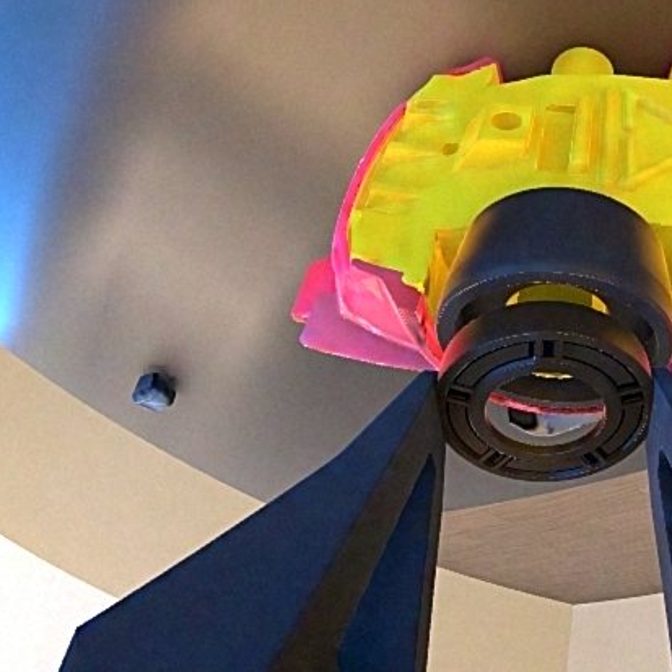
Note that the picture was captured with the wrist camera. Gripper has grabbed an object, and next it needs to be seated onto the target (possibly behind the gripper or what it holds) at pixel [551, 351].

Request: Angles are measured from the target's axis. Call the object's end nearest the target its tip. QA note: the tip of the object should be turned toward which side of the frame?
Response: Right
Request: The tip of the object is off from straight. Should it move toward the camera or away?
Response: toward
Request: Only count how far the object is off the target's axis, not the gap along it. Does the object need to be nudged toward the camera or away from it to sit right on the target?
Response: Away from it
